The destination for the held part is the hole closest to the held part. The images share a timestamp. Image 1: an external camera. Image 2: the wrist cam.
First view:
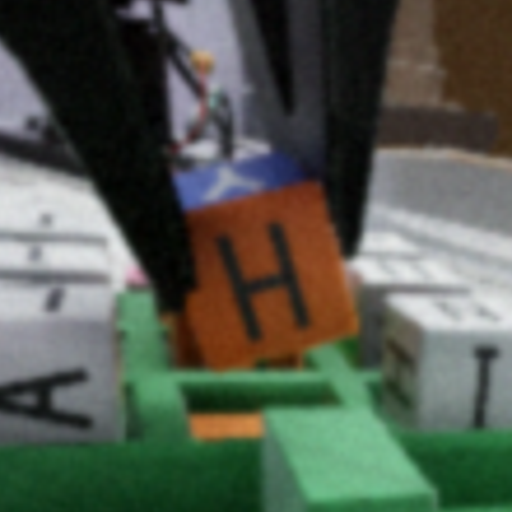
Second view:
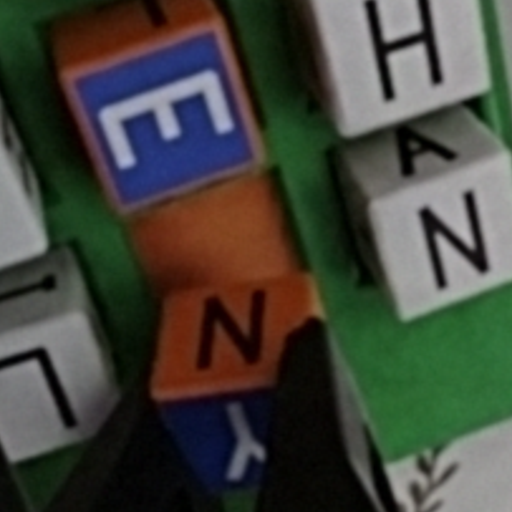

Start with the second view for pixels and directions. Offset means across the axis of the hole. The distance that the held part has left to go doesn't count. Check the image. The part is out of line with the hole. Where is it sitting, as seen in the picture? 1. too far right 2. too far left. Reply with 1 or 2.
1
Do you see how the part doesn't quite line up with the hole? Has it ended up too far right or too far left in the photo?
It's ended up too far right.
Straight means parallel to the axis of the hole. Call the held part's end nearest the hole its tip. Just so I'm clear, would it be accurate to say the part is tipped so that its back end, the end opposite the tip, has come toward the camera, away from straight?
No
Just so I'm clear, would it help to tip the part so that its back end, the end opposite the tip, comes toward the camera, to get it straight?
Yes
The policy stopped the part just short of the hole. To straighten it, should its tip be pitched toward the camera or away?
Its tip should be pitched away from the camera.
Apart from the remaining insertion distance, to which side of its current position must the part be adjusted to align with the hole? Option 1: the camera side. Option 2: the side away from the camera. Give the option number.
1
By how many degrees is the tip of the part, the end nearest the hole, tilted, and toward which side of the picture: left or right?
18° to the right
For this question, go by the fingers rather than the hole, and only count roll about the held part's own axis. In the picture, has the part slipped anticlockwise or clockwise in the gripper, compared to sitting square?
clockwise
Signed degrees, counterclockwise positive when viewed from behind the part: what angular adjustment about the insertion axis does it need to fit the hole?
+2
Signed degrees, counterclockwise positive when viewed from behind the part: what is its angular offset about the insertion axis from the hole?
-2
